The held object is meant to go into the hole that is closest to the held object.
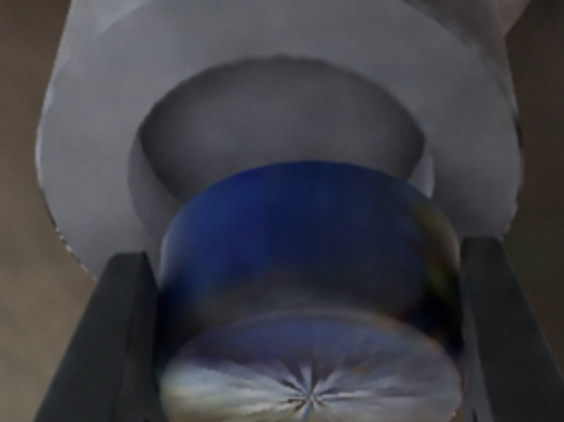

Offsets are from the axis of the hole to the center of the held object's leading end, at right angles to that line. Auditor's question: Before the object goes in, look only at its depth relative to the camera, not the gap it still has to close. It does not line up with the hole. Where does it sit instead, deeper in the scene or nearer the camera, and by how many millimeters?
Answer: Deeper in the scene, 5.1 mm
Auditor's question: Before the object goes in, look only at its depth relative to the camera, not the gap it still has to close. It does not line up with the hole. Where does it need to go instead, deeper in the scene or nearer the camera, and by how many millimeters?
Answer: Nearer the camera, 5.1 mm
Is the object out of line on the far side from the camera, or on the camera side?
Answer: On the far side from the camera, 5.1 mm.
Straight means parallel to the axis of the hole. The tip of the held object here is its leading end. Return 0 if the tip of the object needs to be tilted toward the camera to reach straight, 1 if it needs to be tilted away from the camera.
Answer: 1
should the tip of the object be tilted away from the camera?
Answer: yes
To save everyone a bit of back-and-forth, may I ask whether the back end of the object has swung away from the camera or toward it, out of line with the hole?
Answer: Away
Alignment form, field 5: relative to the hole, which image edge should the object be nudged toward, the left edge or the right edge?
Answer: Left edge
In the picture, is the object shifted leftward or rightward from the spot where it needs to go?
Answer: It's shifted rightward.
